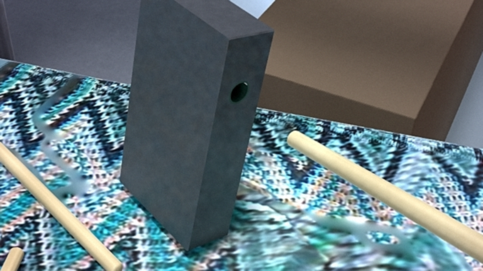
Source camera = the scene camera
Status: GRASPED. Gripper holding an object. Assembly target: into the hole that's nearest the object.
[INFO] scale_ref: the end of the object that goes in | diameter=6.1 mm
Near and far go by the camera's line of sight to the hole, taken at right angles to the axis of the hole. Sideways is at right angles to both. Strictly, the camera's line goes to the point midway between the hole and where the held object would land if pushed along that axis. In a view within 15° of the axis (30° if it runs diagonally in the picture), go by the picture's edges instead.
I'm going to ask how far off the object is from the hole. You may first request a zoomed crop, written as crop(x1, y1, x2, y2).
crop(180, 50, 350, 220)
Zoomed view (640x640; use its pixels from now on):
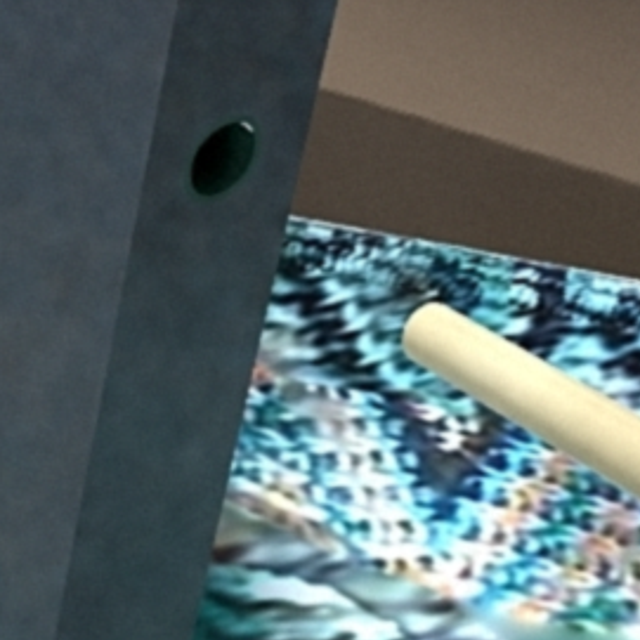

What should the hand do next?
Tilt the object's back end 5° down in the image and 11° away from the camera, pivoting on its leading end. Move the object 1.3 mm up in the image and 1.6 mm towards the camera. Then guide it straight in.
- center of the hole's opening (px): (223, 159)
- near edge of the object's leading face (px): (402, 314)
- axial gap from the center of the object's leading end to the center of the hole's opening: 29.7 mm
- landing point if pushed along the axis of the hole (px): (222, 175)
